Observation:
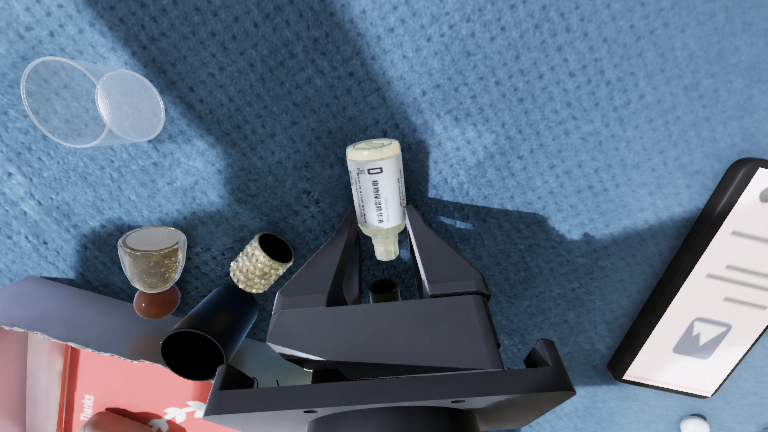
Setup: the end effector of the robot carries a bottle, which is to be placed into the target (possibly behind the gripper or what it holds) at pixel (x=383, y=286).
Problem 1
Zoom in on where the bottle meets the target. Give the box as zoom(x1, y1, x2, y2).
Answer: zoom(310, 160, 470, 320)
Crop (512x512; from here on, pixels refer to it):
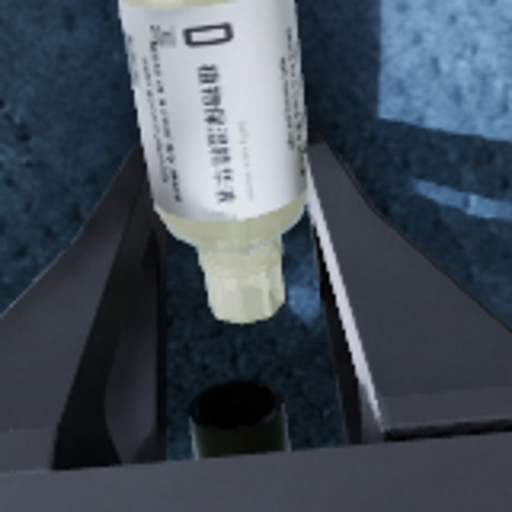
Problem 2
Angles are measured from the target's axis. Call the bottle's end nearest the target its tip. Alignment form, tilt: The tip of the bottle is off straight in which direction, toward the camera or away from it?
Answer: The tip is off straight by 7° away from the camera.
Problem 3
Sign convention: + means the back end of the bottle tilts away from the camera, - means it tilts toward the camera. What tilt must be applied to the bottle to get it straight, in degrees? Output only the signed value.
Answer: +7
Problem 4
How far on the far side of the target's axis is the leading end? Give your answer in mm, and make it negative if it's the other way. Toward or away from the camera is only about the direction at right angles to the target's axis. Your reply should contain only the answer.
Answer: 2
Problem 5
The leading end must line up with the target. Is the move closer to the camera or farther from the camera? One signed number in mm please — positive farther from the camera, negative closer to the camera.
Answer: -2
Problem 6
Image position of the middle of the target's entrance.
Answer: (235,404)
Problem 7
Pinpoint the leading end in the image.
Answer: (247,302)
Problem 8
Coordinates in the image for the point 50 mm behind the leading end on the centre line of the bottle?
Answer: (211,39)
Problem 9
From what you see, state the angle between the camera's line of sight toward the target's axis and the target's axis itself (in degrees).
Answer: 59 deg
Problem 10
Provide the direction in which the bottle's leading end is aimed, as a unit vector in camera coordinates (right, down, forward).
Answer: [0.12, 0.90, 0.42]
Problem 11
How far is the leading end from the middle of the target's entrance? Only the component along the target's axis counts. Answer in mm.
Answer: 20 mm
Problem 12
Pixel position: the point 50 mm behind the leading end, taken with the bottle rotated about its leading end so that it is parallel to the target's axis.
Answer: (212,31)
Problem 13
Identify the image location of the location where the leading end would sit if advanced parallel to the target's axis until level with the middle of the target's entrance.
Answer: (259,396)
